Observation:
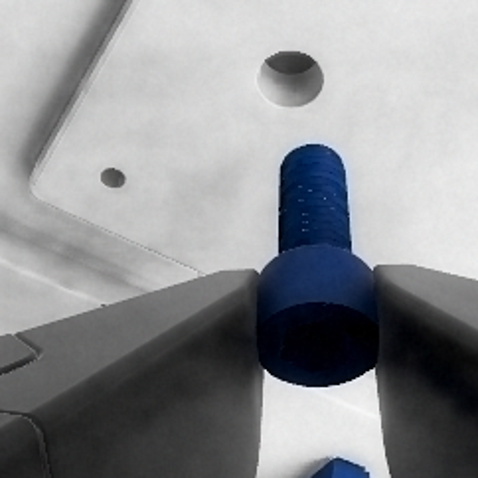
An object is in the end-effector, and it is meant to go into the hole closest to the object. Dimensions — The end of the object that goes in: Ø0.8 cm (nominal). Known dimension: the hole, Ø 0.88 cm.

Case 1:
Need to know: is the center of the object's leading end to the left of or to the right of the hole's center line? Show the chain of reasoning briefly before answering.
Leading end at [312, 170], hole at [289, 80]
Gap along the axis ≈ 17.0 mm
Pushed straight in, it lands at [311, 96]
Its miss has a component of 21.3 px right
Scale that way ≈ 7.24 px/mm
Offset = 21.3 / 7.24 = 2.9 mm
Answer: right

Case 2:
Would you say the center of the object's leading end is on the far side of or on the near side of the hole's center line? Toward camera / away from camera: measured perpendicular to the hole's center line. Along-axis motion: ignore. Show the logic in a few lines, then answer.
Leading end at [312, 170], hole at [289, 80]
Gap along the axis ≈ 17.0 mm
Pushed straight in, it lands at [311, 96]
Its miss has a component of 15.5 px to the far side
Scale that way ≈ 6.2 px/mm
Offset = 15.5 / 6.2 = 2.5 mm
Answer: far side

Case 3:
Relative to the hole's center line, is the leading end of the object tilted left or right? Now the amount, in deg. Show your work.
Leading end at [312, 170]
20 mm back along its center line: [316, 287]
If it were straight, that would be at [314, 288]
The difference has a component of 1.2 px right
At about 9.68 px/mm, that's 1.2 / 9.68 = 0.1 mm
Its back end leans asin(0.1 / 20) = 0° that way
Answer: 0°
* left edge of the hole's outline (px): [257, 80]
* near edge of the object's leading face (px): [312, 143]
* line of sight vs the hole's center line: 31°
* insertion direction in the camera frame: [0.01, -0.62, 0.78]
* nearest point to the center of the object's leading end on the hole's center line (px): [288, 154]
